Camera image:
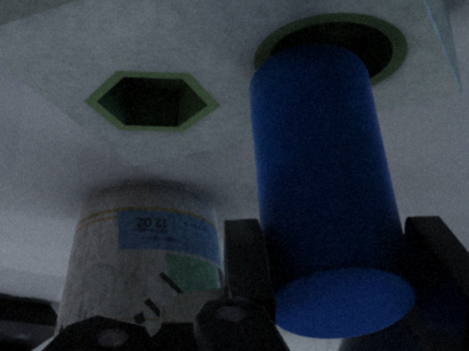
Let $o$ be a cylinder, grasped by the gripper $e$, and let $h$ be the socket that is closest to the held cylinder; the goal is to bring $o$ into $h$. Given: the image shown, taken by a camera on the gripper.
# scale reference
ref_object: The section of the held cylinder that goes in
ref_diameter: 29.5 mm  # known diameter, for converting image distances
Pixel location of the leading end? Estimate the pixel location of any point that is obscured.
(308, 86)
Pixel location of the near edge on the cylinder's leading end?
(303, 43)
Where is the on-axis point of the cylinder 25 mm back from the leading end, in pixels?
(320, 165)
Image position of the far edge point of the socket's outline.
(331, 89)
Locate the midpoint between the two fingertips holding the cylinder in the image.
(331, 260)
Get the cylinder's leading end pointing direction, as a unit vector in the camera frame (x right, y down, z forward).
[-0.01, -0.76, 0.65]
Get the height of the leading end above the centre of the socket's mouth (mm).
5
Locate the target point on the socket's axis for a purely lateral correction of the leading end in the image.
(331, 76)
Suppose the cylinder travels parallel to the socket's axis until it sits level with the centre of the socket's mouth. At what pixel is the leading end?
(307, 68)
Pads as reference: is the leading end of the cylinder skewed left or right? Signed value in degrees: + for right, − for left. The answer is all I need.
0.0
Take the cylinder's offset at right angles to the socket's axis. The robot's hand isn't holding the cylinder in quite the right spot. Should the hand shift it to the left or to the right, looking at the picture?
It should shift it to the right.
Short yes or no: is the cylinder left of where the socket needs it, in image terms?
Yes
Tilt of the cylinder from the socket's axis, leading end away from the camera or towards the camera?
Away
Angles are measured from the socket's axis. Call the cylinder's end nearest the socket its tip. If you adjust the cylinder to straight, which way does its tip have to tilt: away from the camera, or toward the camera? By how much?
Toward the camera, 12.9 degrees
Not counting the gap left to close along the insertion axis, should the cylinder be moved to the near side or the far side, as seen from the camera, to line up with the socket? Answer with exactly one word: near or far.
near
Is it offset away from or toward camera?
Away
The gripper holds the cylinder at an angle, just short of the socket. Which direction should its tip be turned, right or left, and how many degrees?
Right, 3.6 degrees
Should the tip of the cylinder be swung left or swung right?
It should be swung right.
